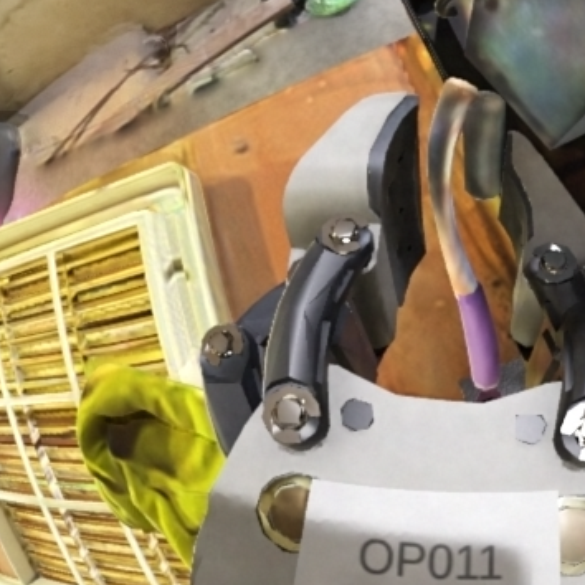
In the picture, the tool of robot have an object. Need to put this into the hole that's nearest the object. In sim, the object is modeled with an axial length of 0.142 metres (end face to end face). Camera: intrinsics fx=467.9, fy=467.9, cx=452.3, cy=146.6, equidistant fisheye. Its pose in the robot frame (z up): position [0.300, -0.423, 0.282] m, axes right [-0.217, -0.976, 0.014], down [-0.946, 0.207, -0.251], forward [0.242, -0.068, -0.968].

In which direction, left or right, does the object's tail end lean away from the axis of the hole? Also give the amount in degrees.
1° left

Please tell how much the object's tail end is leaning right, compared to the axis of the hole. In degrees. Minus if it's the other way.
-1

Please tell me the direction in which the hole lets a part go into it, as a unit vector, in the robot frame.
[-0.50, 0.00, -0.86]

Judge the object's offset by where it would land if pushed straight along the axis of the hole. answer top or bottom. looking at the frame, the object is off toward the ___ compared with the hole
top

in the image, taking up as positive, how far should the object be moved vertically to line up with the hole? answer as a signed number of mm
-8.6 mm

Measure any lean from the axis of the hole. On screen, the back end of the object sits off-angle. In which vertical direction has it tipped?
Up

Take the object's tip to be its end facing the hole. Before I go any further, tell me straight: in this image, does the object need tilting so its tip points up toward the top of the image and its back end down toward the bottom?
Yes

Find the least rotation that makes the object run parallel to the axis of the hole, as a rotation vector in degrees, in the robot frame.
[-2, -15, 1]
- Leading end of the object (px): (486, 378)
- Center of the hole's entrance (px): (490, 402)
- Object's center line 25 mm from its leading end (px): (483, 348)
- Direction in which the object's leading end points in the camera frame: [0.11, 0.86, 0.51]
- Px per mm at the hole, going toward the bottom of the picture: 2.0
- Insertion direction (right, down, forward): [0.10, 0.69, 0.72]

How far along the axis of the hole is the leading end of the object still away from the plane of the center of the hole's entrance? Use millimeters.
Can't tell exactly when looking along the axis: about 5 to 29 mm. A look from the side would help.
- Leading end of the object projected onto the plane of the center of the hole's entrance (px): (487, 385)
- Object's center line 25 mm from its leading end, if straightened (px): (484, 362)
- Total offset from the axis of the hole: 8.7 mm
